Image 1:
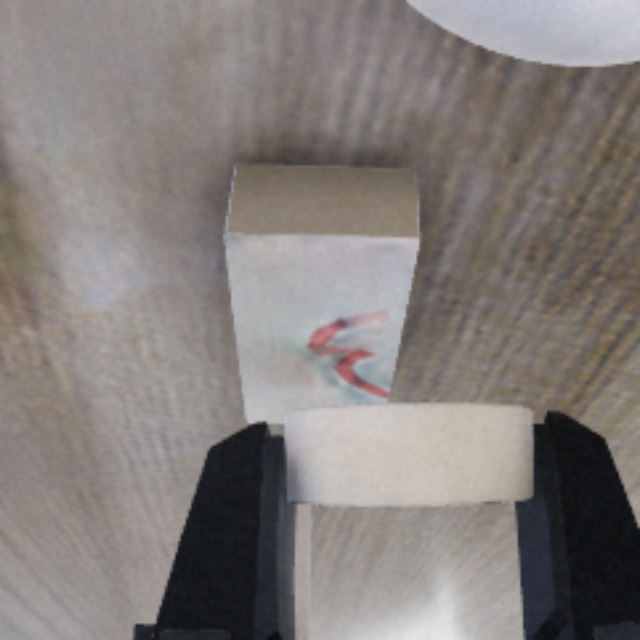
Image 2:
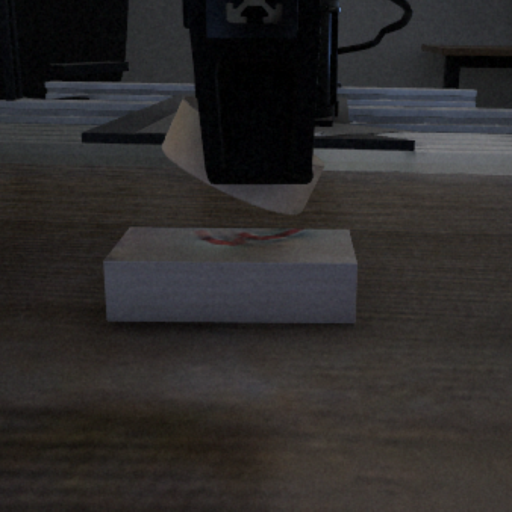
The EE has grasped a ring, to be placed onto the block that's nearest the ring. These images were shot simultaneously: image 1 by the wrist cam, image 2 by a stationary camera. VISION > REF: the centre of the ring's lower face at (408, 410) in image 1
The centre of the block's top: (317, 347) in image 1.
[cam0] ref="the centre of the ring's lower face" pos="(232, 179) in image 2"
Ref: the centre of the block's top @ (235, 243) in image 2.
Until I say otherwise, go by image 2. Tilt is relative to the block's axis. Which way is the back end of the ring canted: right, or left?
It's canted right.
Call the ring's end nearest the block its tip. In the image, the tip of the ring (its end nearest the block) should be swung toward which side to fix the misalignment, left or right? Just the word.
right
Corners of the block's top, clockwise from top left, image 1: (221, 233), (421, 240), (385, 427), (246, 424)
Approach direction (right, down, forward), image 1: [-0.03, -0.92, 0.40]
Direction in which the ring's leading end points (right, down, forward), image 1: [-0.01, -1.00, -0.03]
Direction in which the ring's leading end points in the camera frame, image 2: [-0.44, 0.88, 0.18]
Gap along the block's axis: 13.2 mm
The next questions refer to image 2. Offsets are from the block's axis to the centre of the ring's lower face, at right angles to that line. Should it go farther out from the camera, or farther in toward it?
Farther in toward the camera, 15.7 mm.
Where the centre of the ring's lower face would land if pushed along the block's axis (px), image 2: (233, 226)
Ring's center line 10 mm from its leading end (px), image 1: (409, 469)
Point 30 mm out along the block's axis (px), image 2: (234, 125)
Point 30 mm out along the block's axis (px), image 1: (313, 506)
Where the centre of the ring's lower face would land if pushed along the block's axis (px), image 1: (406, 344)
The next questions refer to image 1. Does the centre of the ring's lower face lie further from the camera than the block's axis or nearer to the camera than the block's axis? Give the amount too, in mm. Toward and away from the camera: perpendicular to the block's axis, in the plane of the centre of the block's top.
0.9 mm nearer
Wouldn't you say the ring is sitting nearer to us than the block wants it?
Yes
